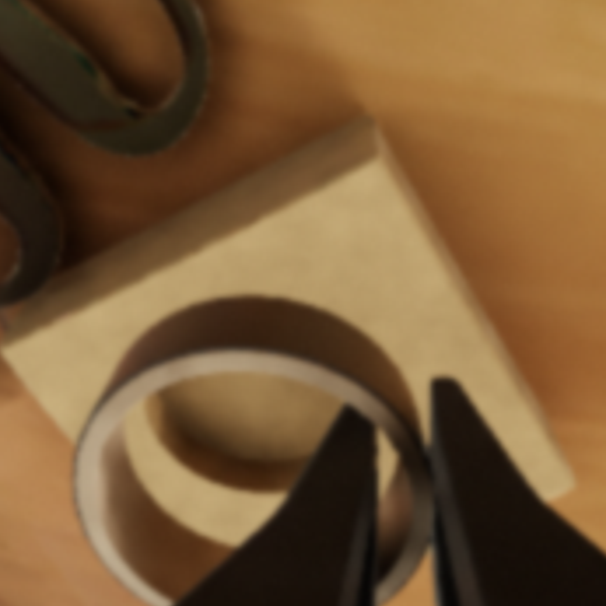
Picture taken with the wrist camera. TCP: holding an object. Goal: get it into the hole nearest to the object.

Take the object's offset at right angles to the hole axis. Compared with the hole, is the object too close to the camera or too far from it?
Too close
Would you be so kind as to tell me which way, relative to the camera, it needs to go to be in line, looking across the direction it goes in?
Away from the camera
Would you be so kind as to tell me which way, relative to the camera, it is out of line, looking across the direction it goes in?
Toward the camera
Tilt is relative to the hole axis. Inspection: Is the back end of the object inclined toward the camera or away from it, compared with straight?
The back end is inclined 8° toward the camera.
